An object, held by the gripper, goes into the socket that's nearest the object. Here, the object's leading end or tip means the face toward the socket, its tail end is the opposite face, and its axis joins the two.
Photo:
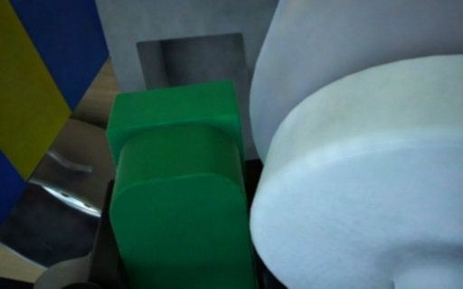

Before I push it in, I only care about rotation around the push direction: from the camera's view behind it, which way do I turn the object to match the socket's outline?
Counterclockwise

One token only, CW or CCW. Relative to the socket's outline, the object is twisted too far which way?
CW

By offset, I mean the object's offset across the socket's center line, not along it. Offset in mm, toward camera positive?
-3.6 mm

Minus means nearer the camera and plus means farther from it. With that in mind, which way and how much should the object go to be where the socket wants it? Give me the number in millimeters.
-3.6 mm

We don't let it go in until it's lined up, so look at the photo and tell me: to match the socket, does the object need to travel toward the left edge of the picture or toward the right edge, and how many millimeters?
Toward the left edge, 1.1 mm

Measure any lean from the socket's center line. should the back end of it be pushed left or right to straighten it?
left

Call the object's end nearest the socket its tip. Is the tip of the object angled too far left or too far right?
Too far left
